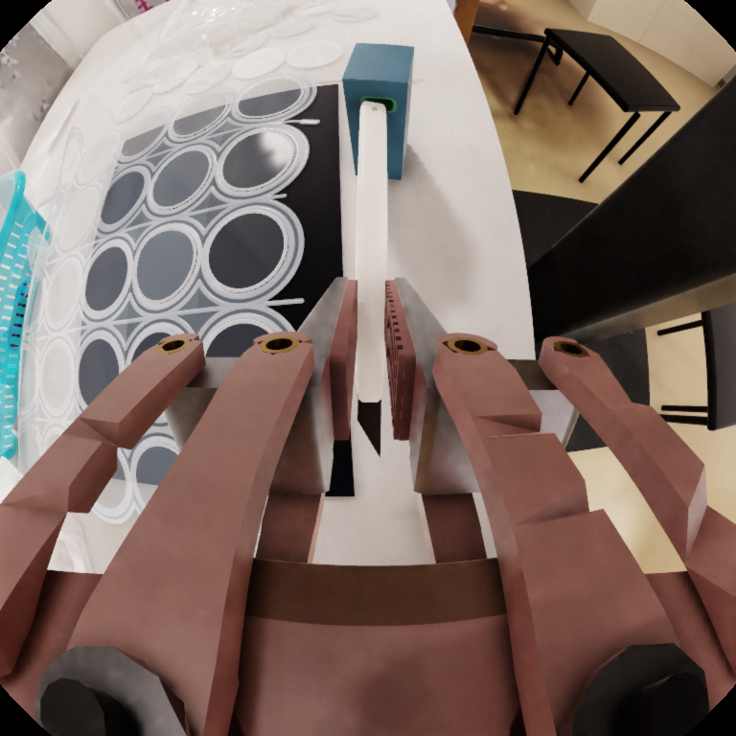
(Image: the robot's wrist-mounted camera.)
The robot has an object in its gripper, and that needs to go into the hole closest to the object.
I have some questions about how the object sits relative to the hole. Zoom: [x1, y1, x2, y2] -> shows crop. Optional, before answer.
[320, 70, 420, 170]
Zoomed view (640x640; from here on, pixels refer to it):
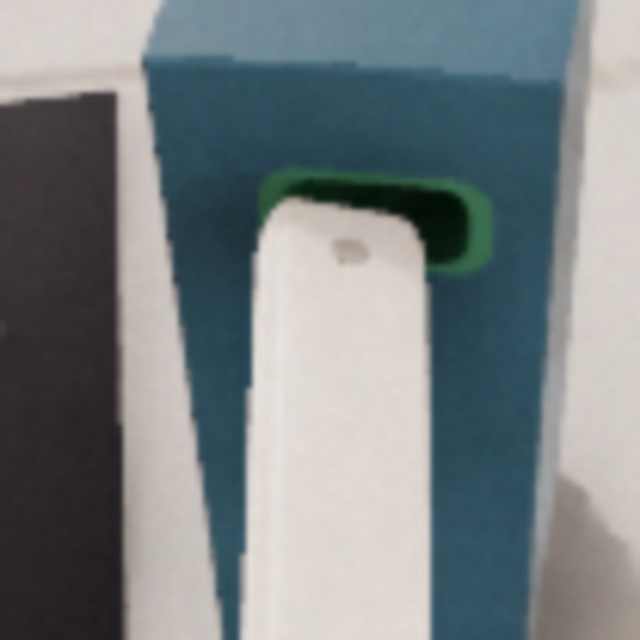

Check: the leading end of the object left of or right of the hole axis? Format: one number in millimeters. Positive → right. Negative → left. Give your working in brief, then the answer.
Leading end at (341, 222), hole at (375, 221)
Gap along the axis ≈ 3.5 mm
Pushed straight in, it lands at (348, 195)
Its miss has a component of 32.8 px left
Scale that way ≈ 13.27 px/mm
Offset = 32.8 / 13.27 = 2.5 mm
Answer: -2.5

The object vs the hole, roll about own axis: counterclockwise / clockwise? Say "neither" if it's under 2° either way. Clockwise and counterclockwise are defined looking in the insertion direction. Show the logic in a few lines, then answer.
Across its leading end, its midline runs from (270, 210) to (411, 234)
Matched to the hole, that would run from (268, 223) to (414, 221)
So it's rolled about 15° clockwise
Answer: Clockwise

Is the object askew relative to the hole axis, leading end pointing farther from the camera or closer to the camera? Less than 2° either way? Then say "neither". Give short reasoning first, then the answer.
Leading end at (341, 222)
30 mm back along its center line: (338, 490)
If it were straight, that would be at (274, 493)
The difference has a component of 12.6 px closer to the camera
At about 9.13 px/mm, that's 12.6 / 9.13 = 1.4 mm
Its back end leans asin(1.4 / 30) = 3° that way, so its leading end points farther from the camera
Answer: Farther

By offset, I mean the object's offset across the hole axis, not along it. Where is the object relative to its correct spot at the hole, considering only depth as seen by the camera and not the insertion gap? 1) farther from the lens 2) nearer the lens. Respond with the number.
2

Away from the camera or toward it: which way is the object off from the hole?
toward

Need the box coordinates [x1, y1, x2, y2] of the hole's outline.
[280, 179, 470, 263]

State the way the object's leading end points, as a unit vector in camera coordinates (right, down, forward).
[0.01, -1.00, 0.09]

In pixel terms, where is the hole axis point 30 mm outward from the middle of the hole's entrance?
(313, 485)
